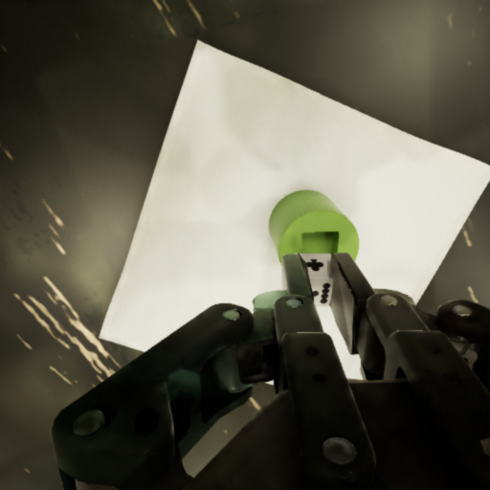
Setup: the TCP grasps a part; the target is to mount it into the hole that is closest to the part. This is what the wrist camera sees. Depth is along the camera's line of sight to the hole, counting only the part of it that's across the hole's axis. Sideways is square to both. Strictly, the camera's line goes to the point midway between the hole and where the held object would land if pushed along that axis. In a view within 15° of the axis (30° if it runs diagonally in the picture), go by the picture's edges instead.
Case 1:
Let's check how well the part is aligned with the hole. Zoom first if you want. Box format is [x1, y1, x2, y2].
[240, 190, 380, 330]
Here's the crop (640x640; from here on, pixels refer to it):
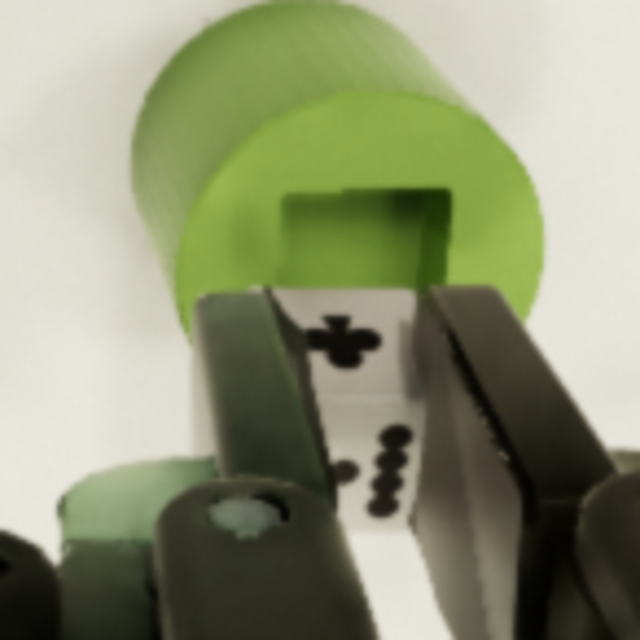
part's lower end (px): (318, 350)
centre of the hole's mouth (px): (362, 271)
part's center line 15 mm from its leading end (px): (343, 466)
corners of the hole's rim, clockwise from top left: (281, 192), (454, 186), (440, 346), (274, 354)
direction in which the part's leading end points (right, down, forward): [-0.02, -0.62, 0.79]
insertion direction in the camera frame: [-0.09, -0.39, 0.92]
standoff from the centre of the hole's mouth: 17 mm
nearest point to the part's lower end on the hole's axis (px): (410, 347)
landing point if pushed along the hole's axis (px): (278, 273)
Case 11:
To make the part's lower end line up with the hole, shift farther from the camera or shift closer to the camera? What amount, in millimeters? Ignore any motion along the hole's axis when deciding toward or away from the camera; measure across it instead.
farther, 4 mm
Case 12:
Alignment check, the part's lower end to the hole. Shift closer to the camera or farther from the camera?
farther
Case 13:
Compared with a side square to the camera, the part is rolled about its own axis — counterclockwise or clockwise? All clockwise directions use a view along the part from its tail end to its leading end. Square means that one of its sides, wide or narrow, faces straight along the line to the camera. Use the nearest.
clockwise
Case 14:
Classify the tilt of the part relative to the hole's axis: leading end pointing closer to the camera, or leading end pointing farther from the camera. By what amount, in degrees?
closer, 11 degrees
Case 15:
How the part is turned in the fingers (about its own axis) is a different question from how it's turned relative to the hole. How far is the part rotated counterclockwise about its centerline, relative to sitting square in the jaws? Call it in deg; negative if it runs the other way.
-1
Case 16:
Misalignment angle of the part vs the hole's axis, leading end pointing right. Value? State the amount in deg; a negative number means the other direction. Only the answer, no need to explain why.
11
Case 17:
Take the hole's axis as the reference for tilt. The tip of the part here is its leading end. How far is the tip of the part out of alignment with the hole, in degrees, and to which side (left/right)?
11 degrees, right
